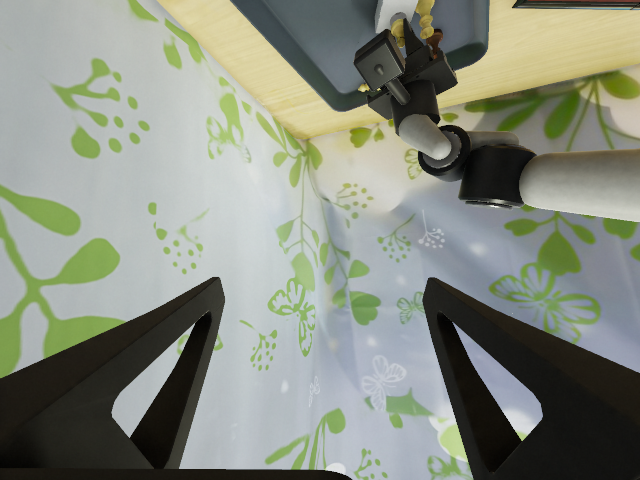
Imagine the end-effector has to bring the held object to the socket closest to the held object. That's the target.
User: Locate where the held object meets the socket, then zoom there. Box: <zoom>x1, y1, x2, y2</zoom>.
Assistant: <zoom>350, 0, 450, 100</zoom>
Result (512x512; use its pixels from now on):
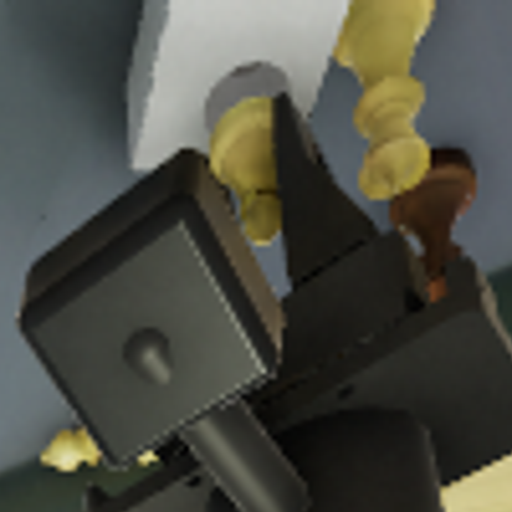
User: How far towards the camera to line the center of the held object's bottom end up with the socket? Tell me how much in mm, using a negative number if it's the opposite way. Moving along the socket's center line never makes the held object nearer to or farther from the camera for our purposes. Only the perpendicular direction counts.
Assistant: 0
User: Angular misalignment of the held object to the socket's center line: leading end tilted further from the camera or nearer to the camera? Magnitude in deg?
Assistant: Further, 2°
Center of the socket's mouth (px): (246, 103)
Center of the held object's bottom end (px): (247, 135)
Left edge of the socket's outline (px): (203, 117)
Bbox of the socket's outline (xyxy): [203, 62, 290, 142]
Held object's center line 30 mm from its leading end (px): (265, 227)
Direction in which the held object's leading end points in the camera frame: [-0.10, -0.98, 0.19]
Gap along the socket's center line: 10 mm
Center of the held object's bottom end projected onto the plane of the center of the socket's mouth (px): (245, 102)
